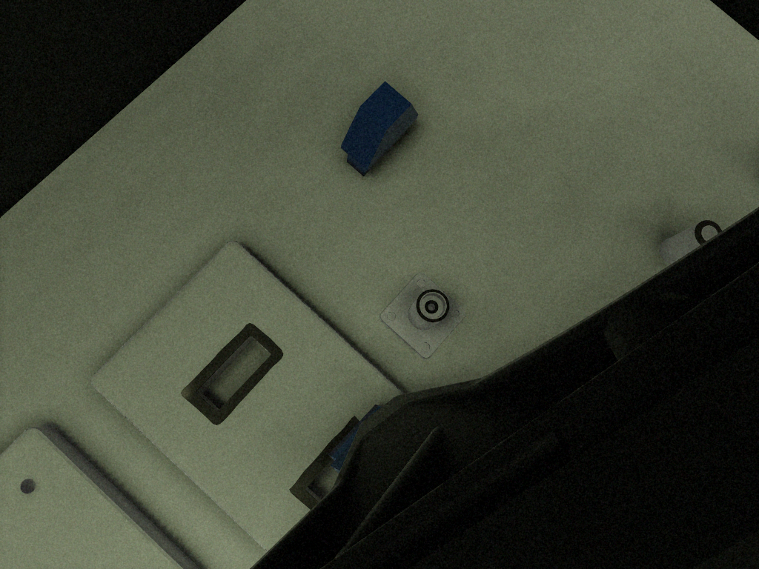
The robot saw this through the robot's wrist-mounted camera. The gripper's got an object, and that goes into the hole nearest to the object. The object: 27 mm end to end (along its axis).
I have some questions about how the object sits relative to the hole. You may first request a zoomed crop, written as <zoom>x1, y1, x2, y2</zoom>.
<zoom>260, 320, 490, 550</zoom>
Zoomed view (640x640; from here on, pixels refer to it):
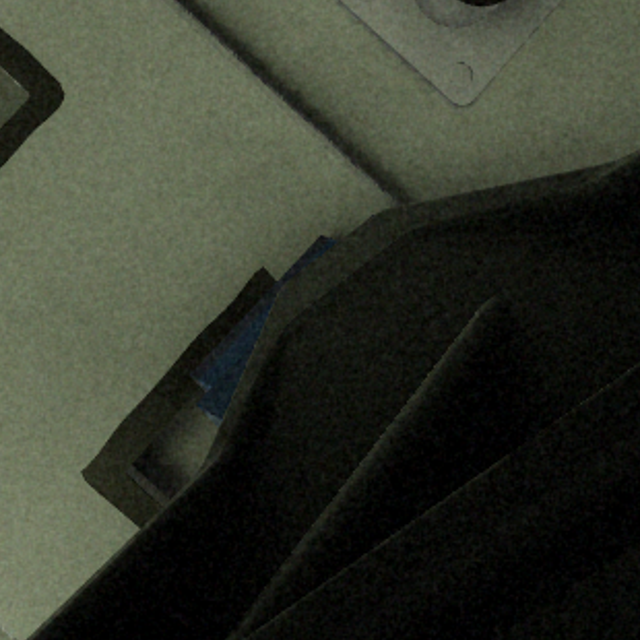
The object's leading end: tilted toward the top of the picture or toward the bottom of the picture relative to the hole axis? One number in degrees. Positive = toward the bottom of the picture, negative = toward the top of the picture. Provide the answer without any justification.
-8
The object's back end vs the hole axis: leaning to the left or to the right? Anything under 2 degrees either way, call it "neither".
Right
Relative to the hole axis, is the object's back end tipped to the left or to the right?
Right
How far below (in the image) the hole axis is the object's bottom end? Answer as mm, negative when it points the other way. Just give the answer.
-8
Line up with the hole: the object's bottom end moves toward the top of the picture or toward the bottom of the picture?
Down
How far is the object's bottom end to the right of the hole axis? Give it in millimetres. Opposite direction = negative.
4
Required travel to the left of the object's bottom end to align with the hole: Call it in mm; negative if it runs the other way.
4
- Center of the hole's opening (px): [237, 429]
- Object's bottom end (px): [286, 336]
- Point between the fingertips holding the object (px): [401, 305]
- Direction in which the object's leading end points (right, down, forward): [-0.39, 0.05, 0.92]
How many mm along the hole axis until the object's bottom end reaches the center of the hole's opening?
Can't tell exactly when looking along the axis: roughly 0 to 7 mm. A look from the side would settle it.
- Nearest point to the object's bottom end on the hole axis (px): [239, 434]
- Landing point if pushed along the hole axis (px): [282, 334]
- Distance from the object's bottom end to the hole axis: 9 mm
